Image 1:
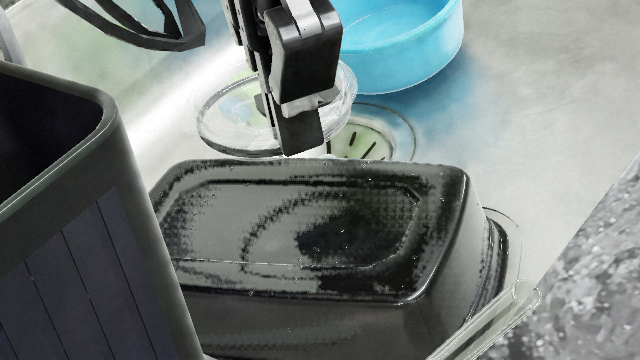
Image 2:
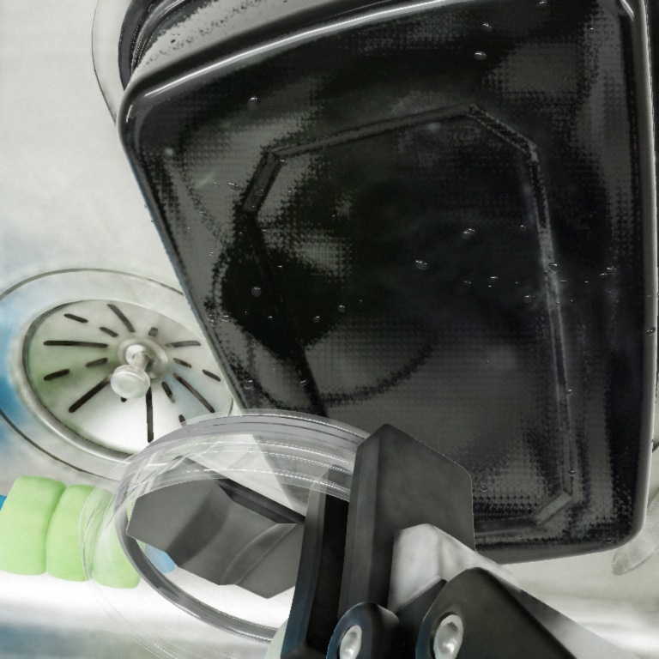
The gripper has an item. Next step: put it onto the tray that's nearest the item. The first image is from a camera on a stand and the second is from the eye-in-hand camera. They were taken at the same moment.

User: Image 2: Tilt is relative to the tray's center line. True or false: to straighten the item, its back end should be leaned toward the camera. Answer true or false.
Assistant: false
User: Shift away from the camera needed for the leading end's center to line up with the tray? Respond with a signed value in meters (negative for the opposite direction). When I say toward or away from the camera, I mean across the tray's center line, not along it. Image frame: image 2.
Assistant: -0.0186
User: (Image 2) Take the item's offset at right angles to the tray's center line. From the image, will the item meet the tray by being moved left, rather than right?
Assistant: No
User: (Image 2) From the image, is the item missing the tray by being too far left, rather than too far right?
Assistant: Yes
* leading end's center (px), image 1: x=275, y=118
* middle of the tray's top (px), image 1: x=282, y=220
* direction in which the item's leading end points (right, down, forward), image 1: [0.15, 0.82, 0.56]
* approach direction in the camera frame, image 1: [0.21, 0.78, 0.58]
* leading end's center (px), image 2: x=289, y=532
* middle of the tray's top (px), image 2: x=432, y=375
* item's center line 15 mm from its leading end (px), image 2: x=276, y=588
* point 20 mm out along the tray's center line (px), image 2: x=437, y=431
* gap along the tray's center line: 0.0374 m
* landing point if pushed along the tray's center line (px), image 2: x=304, y=420
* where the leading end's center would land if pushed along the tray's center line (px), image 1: x=291, y=174
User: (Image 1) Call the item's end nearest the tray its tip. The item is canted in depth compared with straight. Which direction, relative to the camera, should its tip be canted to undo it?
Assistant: Away from the camera
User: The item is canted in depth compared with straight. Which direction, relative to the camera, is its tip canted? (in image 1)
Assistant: Toward the camera
